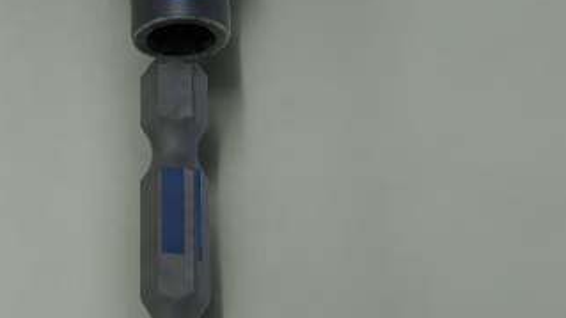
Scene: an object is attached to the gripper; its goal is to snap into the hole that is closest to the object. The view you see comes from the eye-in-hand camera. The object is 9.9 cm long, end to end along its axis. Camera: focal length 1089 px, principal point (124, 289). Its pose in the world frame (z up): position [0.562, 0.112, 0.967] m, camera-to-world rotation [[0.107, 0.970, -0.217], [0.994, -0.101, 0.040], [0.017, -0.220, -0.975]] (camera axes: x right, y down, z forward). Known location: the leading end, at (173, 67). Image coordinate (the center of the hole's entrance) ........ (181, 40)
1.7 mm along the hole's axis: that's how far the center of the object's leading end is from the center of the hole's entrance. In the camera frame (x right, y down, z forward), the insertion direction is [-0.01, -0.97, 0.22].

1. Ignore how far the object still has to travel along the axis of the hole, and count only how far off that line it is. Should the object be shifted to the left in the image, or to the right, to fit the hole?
It should be shifted to the right.
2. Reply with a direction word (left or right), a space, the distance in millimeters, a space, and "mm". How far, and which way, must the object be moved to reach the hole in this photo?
right 1 mm
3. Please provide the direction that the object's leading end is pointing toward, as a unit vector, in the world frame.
[-0.99, 0.11, -0.03]
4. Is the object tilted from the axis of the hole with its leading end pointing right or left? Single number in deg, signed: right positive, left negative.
1
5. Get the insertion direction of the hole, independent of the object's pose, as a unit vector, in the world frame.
[-1.00, 0.09, 0.00]
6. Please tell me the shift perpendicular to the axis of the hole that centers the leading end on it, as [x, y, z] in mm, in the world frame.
[0.0, 0.6, 3.1]
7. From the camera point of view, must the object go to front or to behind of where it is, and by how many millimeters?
To front, 3 mm
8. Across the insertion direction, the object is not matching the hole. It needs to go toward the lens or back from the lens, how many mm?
Toward the lens, 3 mm.
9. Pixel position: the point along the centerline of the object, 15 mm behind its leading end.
(174, 202)
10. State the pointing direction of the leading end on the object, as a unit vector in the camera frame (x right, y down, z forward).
[0.00, -0.97, 0.25]
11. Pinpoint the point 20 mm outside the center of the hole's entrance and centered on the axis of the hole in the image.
(186, 225)
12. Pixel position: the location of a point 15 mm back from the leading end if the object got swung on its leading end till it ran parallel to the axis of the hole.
(177, 203)
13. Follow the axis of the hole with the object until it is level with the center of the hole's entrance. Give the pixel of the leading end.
(173, 52)
